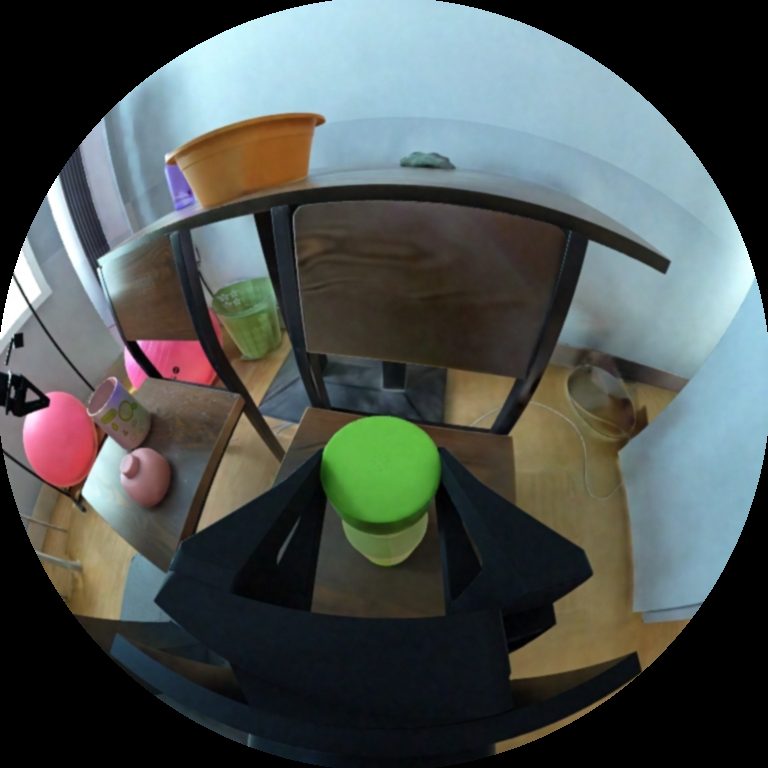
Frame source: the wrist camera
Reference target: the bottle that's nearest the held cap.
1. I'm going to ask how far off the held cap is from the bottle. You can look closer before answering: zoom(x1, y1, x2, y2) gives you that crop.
zoom(270, 450, 450, 630)
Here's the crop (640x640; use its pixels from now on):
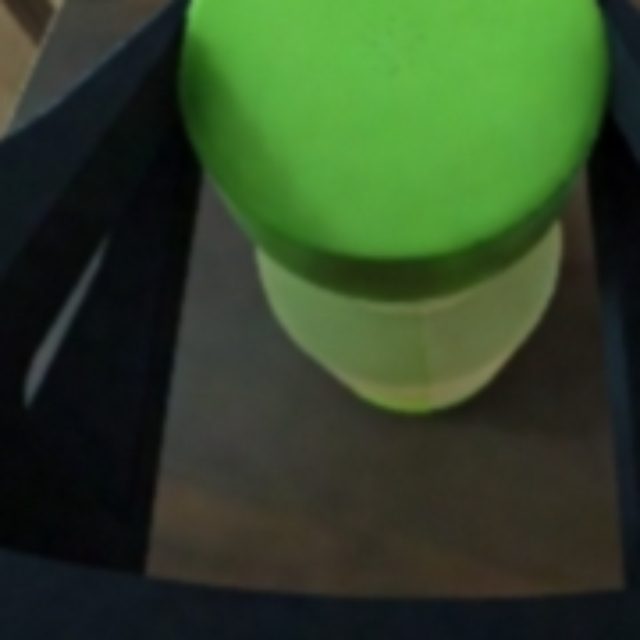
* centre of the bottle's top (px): (404, 202)
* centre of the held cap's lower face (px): (396, 123)
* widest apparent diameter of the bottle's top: 219 px
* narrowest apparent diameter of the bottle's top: 203 px
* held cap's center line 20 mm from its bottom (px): (392, 55)
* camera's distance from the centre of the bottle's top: 18.6 cm
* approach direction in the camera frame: [0.02, 0.65, 0.76]
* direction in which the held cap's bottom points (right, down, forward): [0.02, 0.70, 0.72]
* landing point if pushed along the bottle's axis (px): (407, 225)
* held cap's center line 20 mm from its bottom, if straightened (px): (391, 66)
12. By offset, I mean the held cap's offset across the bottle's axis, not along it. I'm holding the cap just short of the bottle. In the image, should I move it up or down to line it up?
up
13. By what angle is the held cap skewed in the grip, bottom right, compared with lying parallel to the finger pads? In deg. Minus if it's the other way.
2
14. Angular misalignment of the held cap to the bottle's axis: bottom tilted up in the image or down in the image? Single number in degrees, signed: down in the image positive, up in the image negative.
4
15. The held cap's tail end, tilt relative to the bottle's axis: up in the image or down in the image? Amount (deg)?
up, 4 degrees
